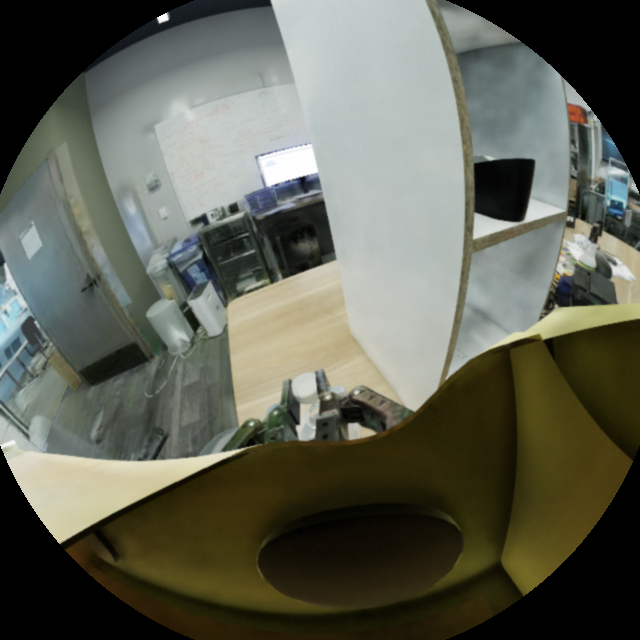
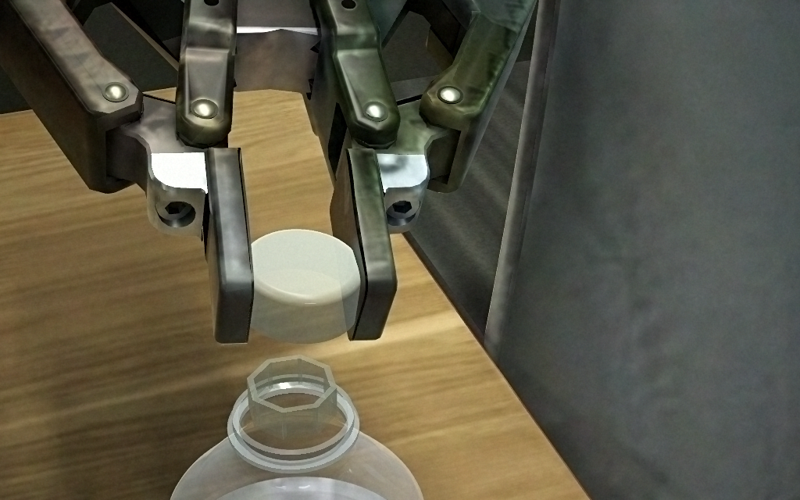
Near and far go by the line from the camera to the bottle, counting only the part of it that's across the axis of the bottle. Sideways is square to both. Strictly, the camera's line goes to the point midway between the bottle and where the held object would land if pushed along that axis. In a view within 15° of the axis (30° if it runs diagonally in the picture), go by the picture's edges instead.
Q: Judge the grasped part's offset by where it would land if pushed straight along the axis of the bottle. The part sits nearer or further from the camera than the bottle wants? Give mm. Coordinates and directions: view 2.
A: Nearer, 4.0 mm.
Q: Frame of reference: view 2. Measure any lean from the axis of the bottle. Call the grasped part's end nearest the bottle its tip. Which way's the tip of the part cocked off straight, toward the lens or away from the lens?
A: Away
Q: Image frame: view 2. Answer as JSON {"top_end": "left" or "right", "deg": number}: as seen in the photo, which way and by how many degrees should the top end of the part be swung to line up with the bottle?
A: {"top_end": "left", "deg": 6}
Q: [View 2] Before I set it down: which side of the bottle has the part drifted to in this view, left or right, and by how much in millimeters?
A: Right, 1.9 millimeters
